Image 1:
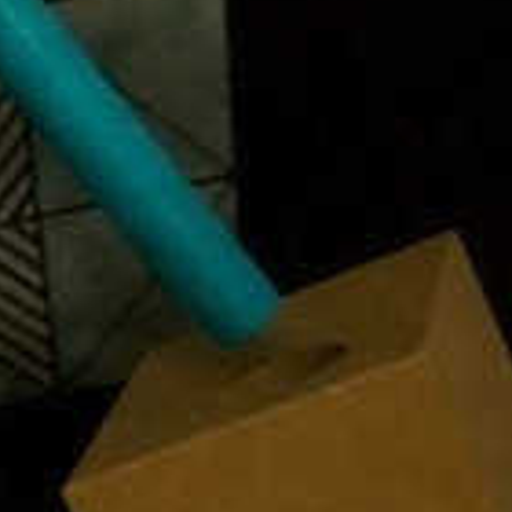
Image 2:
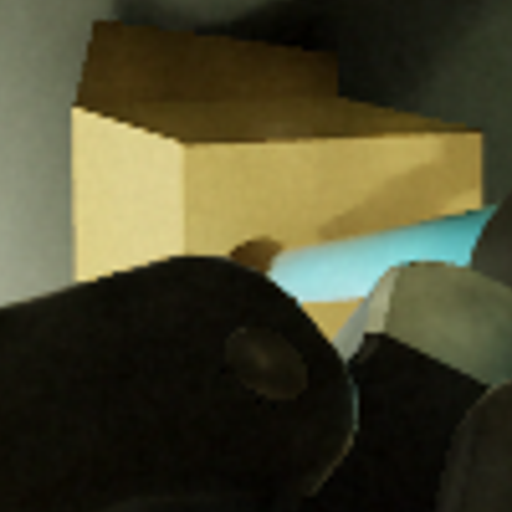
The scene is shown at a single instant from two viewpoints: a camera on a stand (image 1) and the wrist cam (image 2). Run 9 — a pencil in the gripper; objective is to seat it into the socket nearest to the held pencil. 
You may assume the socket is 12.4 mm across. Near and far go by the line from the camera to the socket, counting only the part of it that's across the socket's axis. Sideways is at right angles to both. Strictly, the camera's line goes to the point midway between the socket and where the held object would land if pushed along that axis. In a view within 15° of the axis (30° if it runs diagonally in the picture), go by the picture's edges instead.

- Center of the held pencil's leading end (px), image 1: (252, 328)
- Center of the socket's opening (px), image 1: (281, 374)
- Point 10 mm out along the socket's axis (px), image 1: (236, 274)
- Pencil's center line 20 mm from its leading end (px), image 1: (117, 162)
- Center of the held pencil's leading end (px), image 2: (293, 276)
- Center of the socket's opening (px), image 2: (260, 282)
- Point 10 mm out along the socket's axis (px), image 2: (286, 295)
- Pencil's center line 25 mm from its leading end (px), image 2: (335, 269)
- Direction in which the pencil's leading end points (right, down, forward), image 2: [-0.22, 0.13, 0.97]
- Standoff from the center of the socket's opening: 4 mm
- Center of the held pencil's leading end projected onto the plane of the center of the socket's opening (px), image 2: (281, 271)
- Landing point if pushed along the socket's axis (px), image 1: (271, 369)

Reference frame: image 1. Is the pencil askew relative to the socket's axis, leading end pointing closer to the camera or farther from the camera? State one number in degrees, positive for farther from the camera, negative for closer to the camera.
6

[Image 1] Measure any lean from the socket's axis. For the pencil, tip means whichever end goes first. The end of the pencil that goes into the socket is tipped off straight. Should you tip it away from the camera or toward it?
toward

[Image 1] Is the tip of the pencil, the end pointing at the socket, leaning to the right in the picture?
Yes

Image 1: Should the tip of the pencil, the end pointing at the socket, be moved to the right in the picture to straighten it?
No

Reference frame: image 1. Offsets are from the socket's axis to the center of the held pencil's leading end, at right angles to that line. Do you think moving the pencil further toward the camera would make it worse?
No

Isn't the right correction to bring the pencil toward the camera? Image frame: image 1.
Yes

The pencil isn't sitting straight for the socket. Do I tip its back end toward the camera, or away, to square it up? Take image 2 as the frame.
Away

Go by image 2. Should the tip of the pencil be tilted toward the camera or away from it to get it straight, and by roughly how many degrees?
Toward the camera, 13°

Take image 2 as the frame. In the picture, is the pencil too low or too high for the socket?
It's too high in the picture.
